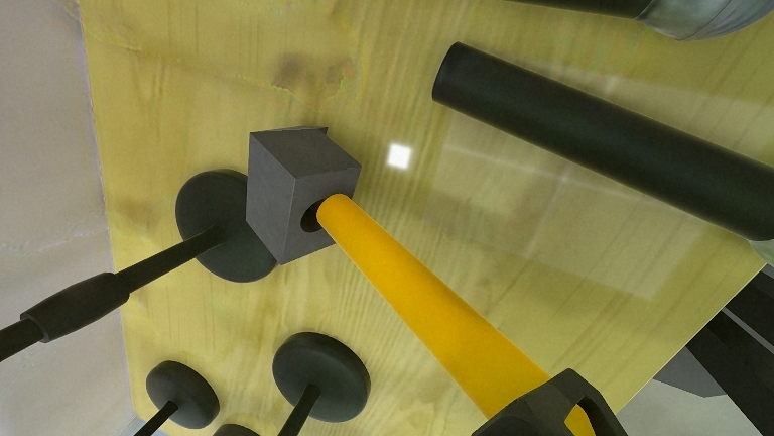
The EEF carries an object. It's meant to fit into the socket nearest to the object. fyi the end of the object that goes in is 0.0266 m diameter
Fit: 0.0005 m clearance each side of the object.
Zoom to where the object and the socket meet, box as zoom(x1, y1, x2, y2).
zoom(260, 140, 460, 340)
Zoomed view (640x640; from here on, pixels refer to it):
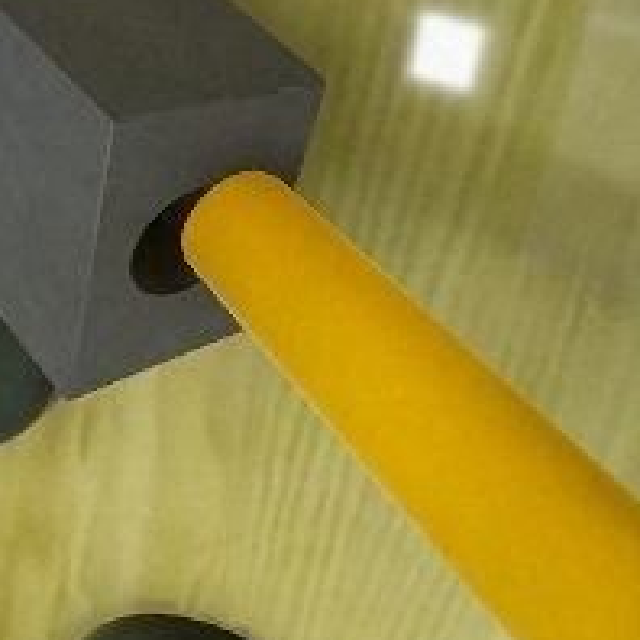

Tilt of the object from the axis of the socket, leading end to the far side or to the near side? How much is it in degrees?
Far side, 1°

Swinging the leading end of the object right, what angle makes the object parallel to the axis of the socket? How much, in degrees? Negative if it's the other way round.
-1

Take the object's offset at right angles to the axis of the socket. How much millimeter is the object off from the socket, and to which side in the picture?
8.8 mm to the right
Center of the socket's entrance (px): (191, 241)
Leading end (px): (229, 215)
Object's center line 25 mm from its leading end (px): (306, 294)
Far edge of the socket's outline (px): (219, 267)
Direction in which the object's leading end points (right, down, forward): [-0.67, -0.61, 0.43]

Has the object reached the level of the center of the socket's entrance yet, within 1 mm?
Yes
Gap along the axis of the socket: 0.8 mm
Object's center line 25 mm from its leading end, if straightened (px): (308, 293)
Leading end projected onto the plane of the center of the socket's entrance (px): (226, 213)
